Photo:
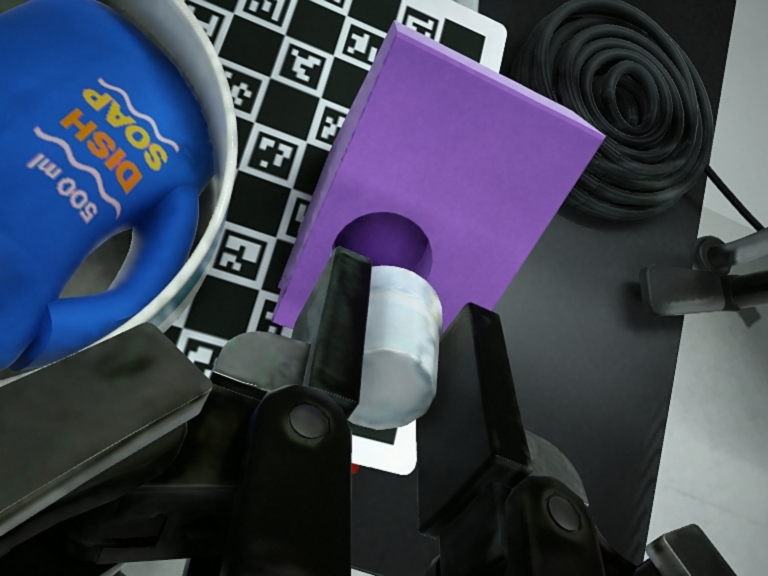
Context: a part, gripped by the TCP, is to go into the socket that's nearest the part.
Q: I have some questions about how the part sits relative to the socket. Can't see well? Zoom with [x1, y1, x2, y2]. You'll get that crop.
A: [230, 190, 540, 500]
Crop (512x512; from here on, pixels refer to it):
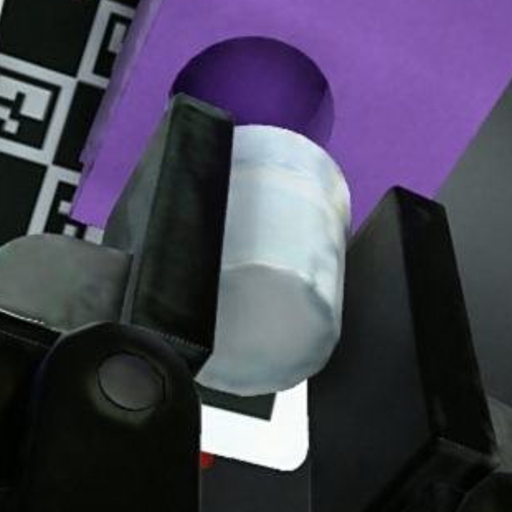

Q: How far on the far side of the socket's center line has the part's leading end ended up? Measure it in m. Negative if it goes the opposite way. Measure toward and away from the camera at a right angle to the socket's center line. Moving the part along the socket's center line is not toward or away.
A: -0.0034

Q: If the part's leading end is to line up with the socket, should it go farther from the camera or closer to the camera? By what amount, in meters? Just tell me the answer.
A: Farther, 0.0034 m
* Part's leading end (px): x=253, y=208
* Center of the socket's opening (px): x=250, y=116
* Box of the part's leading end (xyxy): [156, 121, 350, 285]
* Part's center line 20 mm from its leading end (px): x=252, y=309
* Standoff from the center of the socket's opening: 0.0326 m
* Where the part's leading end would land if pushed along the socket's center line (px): x=251, y=96
